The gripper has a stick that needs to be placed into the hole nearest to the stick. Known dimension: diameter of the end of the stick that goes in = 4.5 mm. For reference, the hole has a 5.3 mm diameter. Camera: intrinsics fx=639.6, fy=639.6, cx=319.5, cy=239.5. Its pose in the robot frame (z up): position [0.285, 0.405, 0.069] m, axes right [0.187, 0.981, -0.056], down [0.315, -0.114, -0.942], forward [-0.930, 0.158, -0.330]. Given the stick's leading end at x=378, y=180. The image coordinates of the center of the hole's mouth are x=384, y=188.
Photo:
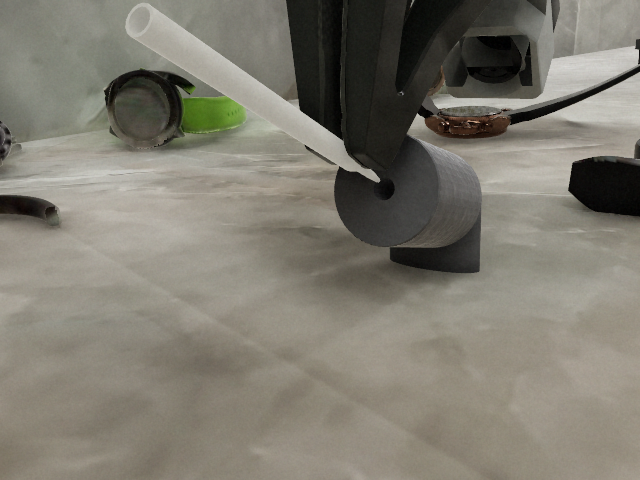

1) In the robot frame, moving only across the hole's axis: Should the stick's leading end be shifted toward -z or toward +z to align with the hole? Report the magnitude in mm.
-z, 2 mm

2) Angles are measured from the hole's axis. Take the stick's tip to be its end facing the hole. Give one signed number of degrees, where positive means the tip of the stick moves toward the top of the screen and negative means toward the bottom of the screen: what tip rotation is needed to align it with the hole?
9.5

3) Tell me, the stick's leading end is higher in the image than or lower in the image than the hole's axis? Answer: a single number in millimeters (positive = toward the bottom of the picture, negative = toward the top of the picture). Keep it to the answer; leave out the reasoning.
-2

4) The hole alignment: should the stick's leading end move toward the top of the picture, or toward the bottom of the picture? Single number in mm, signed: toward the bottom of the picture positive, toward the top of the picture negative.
2

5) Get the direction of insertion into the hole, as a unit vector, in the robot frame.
[-0.71, 0.63, -0.33]

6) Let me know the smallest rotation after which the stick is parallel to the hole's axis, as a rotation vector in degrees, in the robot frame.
[6, 7, -1]

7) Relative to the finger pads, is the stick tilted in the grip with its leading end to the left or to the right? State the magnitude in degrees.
Right, 0.9 deg
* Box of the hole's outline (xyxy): [373, 177, 394, 200]
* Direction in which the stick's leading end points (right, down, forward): [0.47, 0.18, 0.87]
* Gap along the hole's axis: 3 mm
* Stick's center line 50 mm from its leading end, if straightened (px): x=247, y=151
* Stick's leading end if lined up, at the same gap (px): x=378, y=187
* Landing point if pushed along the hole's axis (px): x=383, y=181
